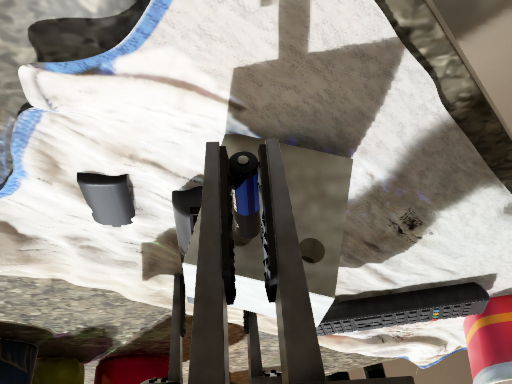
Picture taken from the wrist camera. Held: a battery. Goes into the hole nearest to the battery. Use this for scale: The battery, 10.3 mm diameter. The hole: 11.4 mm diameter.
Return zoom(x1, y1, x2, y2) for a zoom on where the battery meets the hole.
zoom(190, 170, 300, 280)
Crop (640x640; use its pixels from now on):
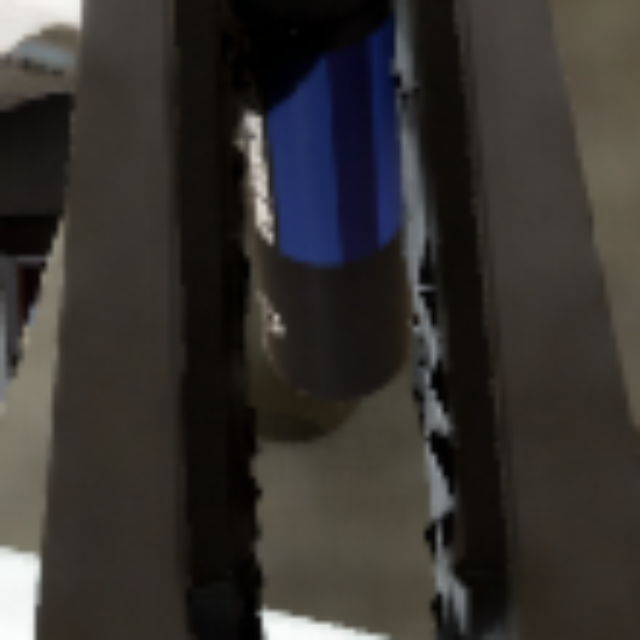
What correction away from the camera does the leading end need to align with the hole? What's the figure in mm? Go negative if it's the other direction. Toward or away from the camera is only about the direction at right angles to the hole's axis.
+1.0
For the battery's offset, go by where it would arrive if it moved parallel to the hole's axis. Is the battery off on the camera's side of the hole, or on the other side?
the camera's side
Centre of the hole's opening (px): (287, 371)
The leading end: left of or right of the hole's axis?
Right
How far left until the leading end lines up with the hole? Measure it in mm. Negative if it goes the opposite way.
+3.5
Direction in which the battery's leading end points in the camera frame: [0.03, 0.58, 0.81]
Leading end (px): (339, 344)
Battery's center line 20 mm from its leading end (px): (327, 180)
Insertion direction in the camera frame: [-0.08, 0.53, 0.84]
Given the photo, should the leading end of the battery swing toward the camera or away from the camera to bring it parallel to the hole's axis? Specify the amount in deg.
3° away
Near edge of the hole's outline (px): (278, 443)
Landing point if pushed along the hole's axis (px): (333, 389)
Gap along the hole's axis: 6.9 mm
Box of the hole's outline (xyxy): [207, 301, 366, 443]
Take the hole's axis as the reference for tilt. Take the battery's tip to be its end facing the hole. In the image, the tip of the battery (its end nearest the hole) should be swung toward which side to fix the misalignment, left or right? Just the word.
left
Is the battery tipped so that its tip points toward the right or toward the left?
Its tip points toward the right.
